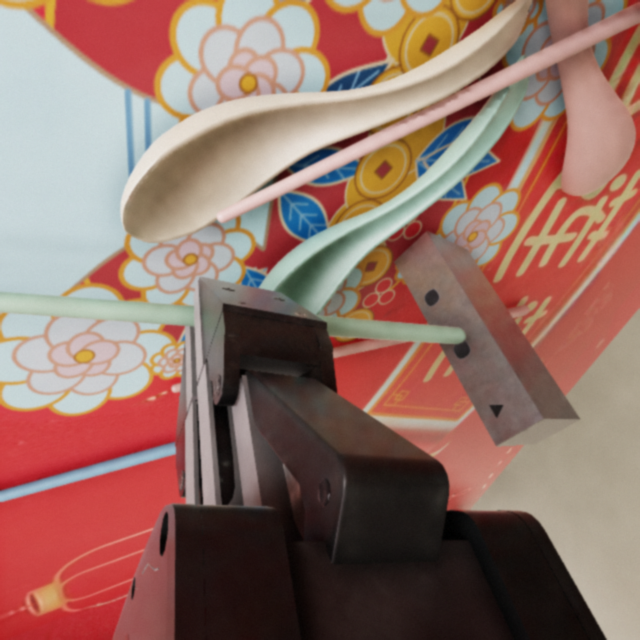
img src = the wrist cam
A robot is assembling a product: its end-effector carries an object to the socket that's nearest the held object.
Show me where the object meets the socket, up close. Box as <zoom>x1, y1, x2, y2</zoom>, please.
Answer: <zoom>400, 290, 500, 390</zoom>
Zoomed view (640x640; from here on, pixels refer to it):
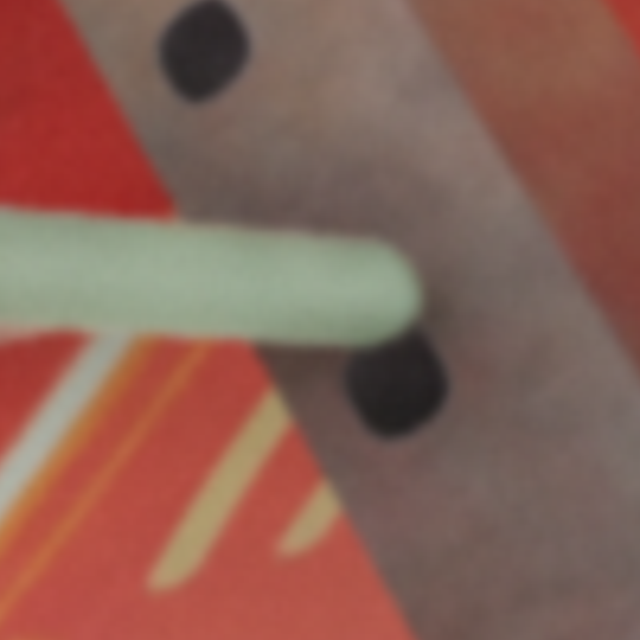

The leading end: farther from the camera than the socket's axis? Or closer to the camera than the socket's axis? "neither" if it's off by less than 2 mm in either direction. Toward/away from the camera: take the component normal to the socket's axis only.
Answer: neither

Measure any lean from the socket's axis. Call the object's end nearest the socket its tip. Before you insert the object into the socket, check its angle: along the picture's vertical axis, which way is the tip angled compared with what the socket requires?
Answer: Up

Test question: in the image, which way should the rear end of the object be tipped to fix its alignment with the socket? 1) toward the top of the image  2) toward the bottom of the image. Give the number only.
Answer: 1

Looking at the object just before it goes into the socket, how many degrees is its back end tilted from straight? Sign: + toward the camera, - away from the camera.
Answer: -13°

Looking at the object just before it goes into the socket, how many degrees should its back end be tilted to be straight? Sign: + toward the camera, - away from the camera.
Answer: +13°
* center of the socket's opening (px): (396, 382)
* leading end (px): (399, 295)
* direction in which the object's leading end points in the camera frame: [0.86, 0.07, 0.50]
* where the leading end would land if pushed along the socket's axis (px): (420, 300)
